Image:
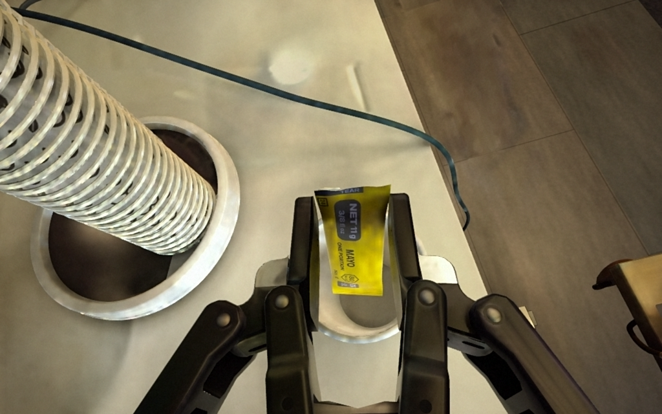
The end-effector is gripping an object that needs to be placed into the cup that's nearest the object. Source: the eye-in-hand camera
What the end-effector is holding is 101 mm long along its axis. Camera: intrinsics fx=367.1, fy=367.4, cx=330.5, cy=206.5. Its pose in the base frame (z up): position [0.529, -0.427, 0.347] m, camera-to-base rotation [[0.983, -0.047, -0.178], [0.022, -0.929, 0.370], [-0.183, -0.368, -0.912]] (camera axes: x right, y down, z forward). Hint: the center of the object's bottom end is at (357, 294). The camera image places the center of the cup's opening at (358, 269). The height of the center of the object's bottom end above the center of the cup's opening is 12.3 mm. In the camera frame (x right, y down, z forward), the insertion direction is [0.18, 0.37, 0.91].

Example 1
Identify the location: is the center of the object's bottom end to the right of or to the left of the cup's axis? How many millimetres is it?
0.6 mm right

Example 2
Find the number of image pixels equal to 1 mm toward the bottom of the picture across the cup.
1.5

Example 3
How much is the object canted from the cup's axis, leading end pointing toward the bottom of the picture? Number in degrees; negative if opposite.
15

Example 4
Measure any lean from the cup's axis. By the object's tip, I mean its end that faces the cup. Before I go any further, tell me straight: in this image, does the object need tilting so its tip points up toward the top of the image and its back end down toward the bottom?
Yes

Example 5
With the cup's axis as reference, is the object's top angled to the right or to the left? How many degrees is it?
6° right

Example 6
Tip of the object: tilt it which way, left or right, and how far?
6° to the right

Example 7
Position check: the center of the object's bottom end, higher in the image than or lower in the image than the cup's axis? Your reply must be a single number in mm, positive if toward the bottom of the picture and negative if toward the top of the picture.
17.8

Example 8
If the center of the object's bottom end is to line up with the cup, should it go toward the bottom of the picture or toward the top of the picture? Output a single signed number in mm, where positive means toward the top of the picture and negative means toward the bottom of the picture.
17.8

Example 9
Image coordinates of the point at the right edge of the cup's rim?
(423, 266)

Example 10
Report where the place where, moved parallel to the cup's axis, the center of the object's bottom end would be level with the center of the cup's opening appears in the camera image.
(359, 297)

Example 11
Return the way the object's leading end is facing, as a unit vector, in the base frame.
[-0.09, -0.26, -0.96]

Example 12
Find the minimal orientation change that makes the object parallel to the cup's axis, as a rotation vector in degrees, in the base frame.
[15, -5, 0]

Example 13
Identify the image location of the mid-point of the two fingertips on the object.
(352, 207)

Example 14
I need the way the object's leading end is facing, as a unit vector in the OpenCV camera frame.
[0.08, 0.60, 0.80]

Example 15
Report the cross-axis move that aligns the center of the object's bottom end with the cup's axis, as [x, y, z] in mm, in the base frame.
[-1.0, 17.8, 0.0]

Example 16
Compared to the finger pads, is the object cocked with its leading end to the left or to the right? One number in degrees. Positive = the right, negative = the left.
0
